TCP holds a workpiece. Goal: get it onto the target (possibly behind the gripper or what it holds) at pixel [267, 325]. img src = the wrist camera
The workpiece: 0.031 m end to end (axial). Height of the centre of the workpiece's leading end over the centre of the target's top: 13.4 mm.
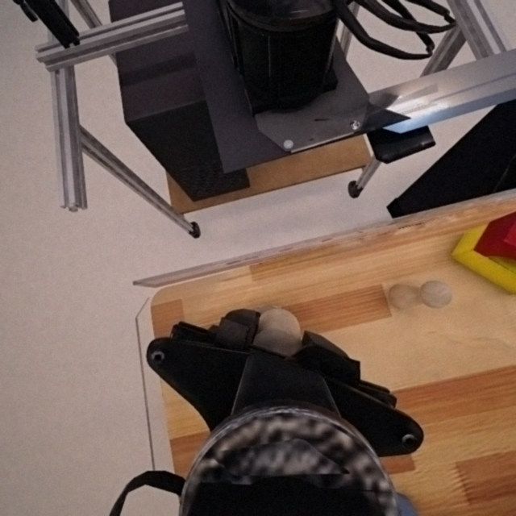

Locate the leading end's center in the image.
(278, 328)

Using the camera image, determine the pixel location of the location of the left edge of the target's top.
(247, 325)

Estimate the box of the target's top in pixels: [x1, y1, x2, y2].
[247, 305, 287, 345]

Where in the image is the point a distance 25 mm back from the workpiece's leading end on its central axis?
(276, 347)

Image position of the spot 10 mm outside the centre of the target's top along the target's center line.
(266, 326)

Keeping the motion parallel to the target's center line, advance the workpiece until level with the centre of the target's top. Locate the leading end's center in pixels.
(278, 326)

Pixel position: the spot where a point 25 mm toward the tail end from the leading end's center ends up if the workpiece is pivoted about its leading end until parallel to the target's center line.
(277, 332)

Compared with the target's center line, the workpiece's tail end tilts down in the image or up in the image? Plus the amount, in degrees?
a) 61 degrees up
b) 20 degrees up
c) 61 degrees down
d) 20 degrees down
d

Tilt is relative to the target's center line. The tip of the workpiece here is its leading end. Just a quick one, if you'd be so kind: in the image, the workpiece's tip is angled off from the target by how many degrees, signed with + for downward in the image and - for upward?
-20°

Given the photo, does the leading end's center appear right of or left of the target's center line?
Right

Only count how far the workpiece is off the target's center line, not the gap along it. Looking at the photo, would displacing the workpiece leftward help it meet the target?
Yes
